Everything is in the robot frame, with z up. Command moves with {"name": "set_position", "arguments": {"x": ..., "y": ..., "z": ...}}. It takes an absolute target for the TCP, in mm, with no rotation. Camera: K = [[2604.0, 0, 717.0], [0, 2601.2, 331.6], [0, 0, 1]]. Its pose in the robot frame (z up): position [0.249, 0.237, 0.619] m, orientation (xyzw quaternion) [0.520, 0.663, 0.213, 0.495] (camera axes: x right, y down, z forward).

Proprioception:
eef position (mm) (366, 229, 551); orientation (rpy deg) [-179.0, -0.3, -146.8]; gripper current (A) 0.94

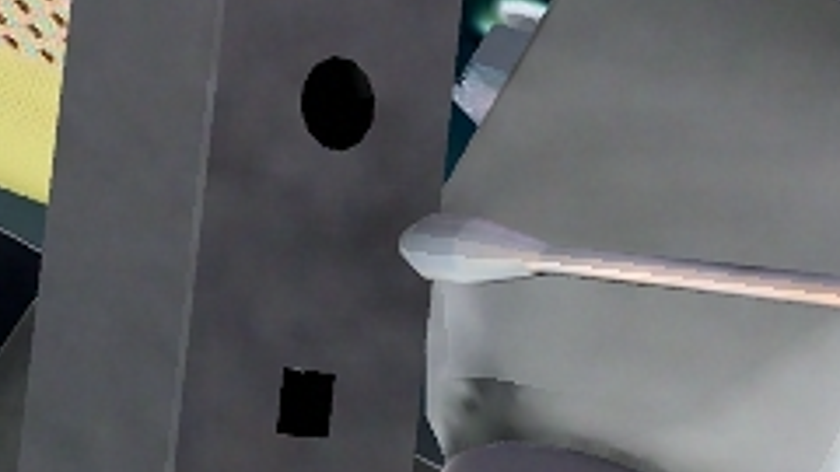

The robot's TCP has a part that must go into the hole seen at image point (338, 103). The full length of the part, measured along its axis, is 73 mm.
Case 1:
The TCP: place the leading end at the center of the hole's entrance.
{"name": "set_position", "arguments": {"x": 359, "y": 222, "z": 547}}
